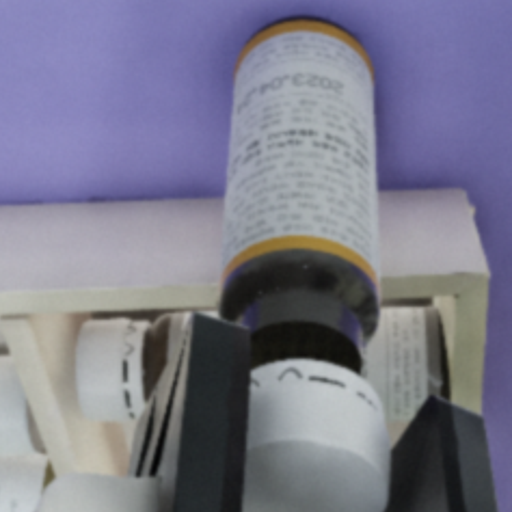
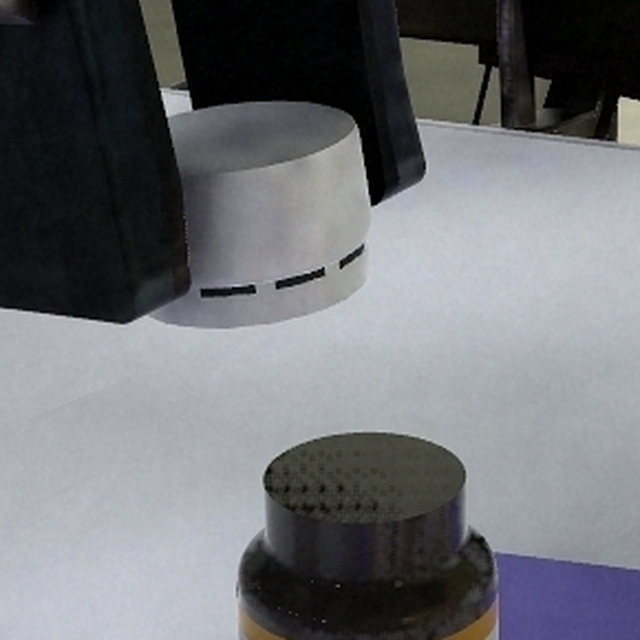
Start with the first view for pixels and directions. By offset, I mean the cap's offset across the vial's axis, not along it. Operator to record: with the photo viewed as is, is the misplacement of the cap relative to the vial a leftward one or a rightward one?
Rightward

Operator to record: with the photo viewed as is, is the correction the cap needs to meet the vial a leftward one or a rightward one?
Leftward

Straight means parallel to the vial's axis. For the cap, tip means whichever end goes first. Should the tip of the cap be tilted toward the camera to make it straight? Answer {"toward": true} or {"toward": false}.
{"toward": true}

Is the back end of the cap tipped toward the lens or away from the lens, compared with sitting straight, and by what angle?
Toward the lens, 4°

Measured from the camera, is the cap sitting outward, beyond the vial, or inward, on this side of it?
Inward

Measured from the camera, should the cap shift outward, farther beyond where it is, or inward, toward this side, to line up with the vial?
Outward
